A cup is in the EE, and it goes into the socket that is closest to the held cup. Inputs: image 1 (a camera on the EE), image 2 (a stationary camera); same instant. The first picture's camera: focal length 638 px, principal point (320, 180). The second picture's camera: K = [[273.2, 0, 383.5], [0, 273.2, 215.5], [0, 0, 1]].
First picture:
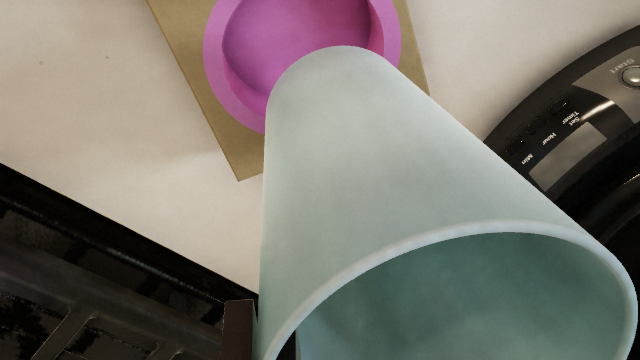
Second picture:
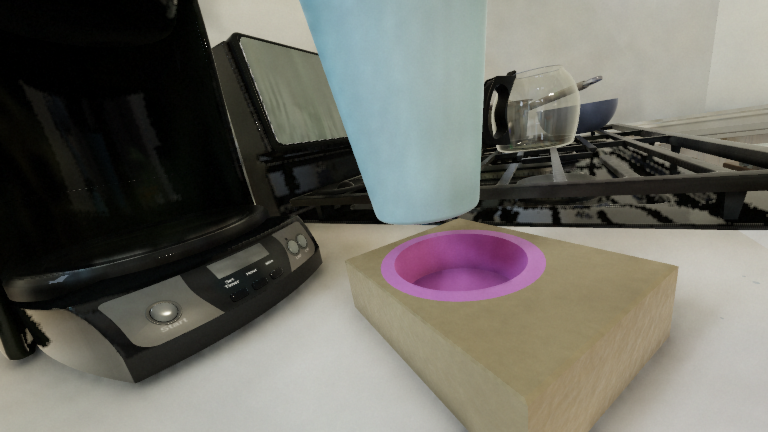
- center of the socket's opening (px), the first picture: (304, 53)
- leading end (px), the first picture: (335, 110)
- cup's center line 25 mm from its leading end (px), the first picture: (350, 143)
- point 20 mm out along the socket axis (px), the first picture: (311, 74)
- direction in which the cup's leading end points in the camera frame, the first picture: [-0.18, -0.56, 0.81]
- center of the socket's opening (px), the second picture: (456, 256)
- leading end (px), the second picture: (426, 209)
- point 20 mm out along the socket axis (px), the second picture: (453, 220)
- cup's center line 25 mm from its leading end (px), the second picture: (419, 163)
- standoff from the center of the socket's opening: 25 mm
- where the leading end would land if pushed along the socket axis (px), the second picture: (431, 251)
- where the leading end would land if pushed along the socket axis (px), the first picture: (325, 82)
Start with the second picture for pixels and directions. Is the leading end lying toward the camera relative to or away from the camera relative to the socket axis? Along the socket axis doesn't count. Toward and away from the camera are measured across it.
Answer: away
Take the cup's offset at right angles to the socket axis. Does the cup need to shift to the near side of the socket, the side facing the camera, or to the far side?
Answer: near
